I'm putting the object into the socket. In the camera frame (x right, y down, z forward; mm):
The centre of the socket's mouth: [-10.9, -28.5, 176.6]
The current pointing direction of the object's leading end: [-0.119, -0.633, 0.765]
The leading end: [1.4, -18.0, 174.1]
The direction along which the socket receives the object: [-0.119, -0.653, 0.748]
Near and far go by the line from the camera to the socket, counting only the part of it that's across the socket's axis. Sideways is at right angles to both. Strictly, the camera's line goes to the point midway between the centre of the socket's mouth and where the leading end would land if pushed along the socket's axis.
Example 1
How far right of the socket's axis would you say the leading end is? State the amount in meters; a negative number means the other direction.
0.010

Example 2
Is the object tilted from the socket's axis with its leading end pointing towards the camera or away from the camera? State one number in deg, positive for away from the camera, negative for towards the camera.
1

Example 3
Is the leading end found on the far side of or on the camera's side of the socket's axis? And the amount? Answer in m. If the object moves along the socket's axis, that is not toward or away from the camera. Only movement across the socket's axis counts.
0.008 m to the far side
